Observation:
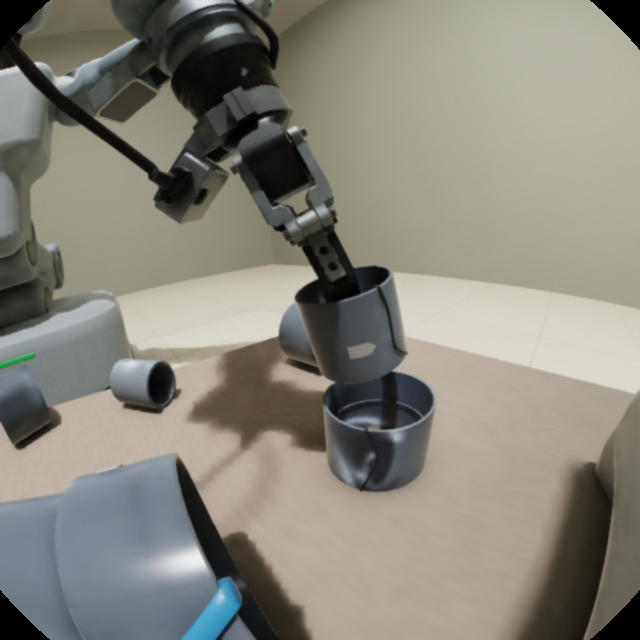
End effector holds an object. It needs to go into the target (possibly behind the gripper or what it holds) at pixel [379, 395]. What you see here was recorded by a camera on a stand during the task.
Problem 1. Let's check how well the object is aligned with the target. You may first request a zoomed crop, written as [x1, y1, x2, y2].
[280, 260, 520, 500]
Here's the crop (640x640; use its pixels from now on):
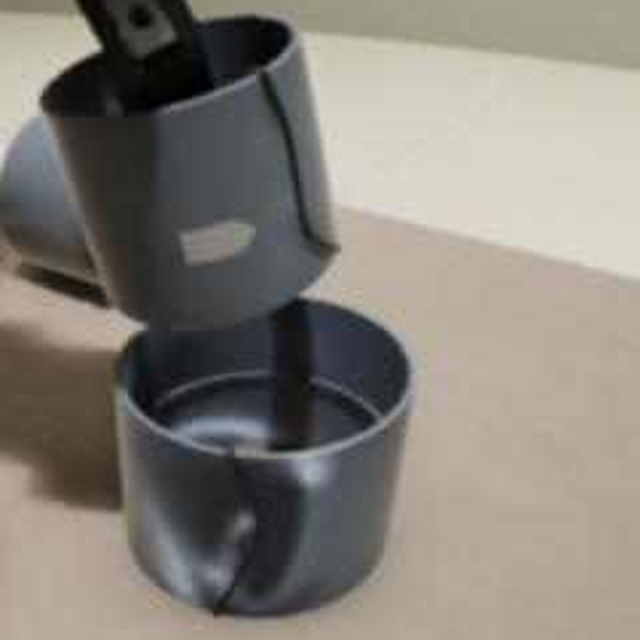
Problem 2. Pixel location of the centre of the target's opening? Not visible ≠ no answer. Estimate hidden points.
x=265, y=362
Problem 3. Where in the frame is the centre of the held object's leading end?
x=222, y=256
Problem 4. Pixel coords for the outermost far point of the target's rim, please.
x=263, y=295
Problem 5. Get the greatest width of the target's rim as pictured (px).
288
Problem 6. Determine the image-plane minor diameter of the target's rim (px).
156
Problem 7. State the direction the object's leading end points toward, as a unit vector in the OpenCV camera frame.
[0.29, 0.88, 0.38]
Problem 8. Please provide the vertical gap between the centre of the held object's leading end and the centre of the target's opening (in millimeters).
30.4
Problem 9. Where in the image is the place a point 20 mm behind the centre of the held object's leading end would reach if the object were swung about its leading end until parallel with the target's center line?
x=222, y=192
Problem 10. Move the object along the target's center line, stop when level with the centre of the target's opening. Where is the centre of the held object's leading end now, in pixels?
x=223, y=346
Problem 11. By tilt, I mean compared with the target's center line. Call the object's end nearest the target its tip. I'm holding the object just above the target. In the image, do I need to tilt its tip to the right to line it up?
No
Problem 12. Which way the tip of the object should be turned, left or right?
It should be turned to the left.
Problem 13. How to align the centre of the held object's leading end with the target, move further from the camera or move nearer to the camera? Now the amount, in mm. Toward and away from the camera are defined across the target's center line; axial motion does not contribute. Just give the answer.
8.9 mm nearer
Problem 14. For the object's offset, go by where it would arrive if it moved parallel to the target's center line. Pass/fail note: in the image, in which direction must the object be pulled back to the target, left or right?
Right
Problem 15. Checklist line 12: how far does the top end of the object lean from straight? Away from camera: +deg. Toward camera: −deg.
-8.4°
